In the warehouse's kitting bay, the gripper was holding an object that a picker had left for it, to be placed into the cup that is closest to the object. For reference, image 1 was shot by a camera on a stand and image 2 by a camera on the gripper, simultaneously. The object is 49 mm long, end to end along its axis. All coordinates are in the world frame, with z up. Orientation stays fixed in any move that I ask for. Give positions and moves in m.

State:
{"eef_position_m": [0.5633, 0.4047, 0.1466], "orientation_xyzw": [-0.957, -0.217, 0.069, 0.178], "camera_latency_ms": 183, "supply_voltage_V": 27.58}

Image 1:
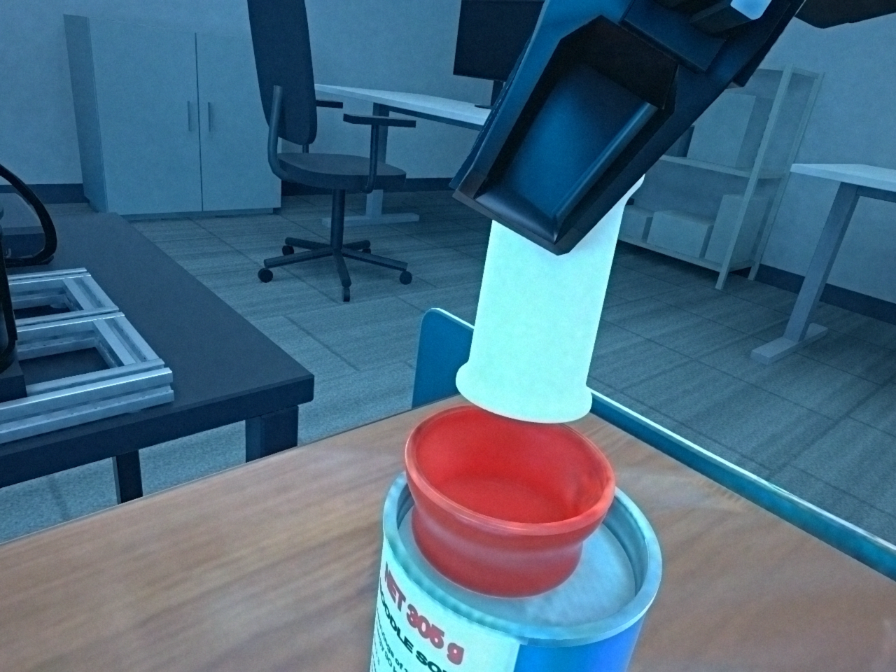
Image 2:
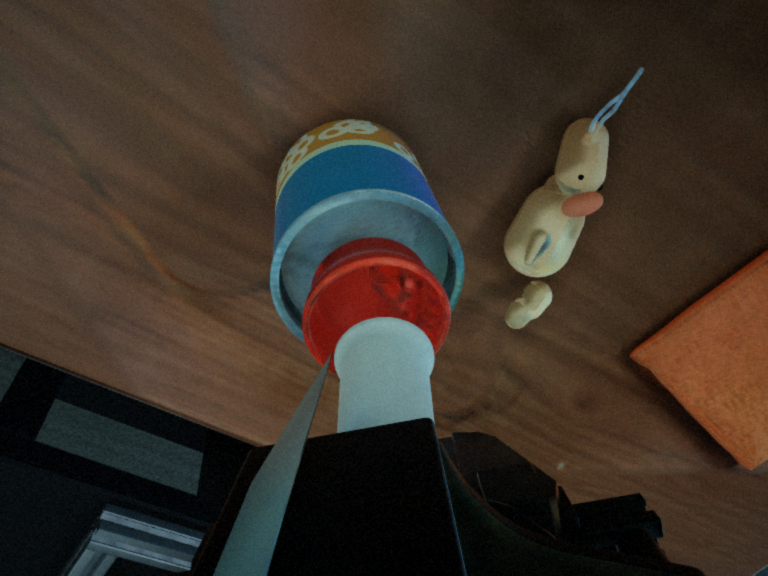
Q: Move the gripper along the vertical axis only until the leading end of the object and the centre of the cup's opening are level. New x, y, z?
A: [0.5633, 0.4047, 0.1303]
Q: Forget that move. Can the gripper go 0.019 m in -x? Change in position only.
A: [-0.0190, 0.0000, 0.0000]
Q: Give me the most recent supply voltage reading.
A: 27.58 V
